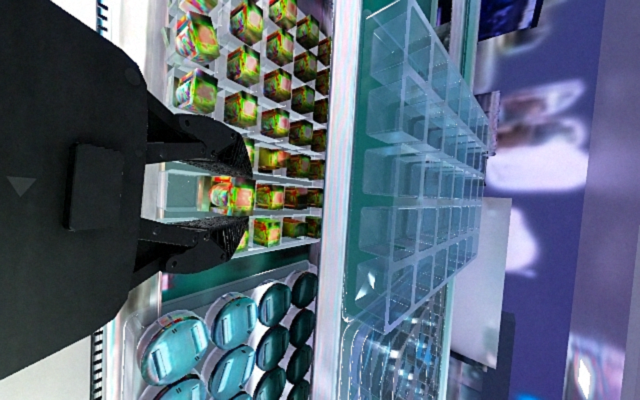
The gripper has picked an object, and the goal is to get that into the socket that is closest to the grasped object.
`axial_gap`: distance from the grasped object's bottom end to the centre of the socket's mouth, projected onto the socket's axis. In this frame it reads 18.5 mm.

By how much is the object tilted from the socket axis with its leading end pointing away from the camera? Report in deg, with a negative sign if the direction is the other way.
0

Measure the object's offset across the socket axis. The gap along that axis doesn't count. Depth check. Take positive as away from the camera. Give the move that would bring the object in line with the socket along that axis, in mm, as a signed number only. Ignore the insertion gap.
-14.9

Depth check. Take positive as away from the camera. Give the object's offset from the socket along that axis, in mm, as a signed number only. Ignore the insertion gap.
+14.9
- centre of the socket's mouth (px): [190, 191]
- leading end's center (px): [214, 194]
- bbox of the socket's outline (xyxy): [165, 168, 212, 212]
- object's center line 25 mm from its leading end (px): [227, 195]
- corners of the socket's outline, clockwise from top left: [168, 168], [212, 174], [209, 211], [165, 212]
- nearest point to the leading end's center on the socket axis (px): [198, 192]
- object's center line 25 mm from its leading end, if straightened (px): [227, 195]
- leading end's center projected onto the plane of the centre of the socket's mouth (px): [206, 193]
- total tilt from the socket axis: 0°
